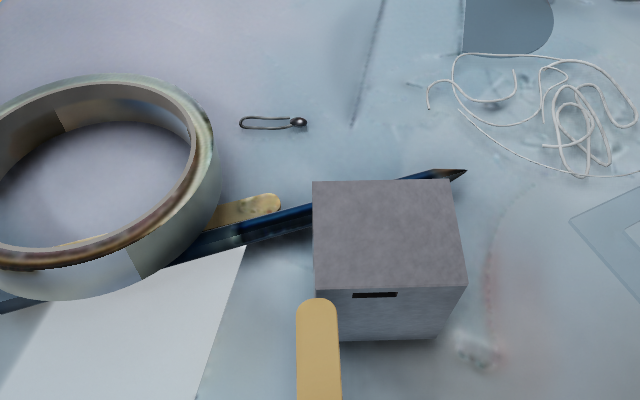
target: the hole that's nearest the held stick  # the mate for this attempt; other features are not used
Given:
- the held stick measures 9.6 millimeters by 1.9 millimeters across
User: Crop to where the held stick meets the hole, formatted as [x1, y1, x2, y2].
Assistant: [220, 110, 510, 400]
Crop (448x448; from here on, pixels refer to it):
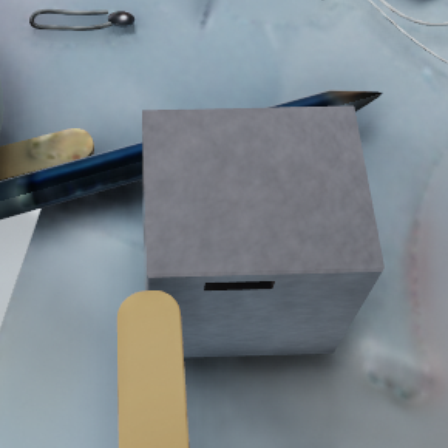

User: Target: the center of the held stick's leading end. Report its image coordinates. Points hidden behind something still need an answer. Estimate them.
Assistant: x=148, y=293

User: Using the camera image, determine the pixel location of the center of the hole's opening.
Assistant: x=239, y=285

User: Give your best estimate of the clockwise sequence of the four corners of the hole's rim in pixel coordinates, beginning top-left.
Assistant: x=205, y=282, x=275, y=280, x=272, y=289, x=203, y=290

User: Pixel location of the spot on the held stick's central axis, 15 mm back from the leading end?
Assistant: x=151, y=387

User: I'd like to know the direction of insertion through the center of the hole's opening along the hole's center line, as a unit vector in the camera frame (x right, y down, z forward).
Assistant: [-0.03, -0.85, 0.53]

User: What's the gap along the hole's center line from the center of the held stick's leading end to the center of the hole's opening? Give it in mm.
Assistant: 2.2 mm

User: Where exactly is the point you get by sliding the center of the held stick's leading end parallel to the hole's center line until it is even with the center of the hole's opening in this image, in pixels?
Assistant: x=147, y=279

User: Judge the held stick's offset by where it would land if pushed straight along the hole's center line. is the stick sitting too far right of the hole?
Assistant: no

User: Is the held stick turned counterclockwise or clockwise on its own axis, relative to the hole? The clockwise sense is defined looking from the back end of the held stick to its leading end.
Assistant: counterclockwise

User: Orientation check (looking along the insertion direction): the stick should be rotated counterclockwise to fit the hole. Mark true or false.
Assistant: False

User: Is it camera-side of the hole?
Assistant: Yes.

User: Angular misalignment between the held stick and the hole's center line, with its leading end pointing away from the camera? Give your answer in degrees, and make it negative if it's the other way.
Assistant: 6.2

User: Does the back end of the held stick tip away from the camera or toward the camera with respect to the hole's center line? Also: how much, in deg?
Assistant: toward, 6.2°
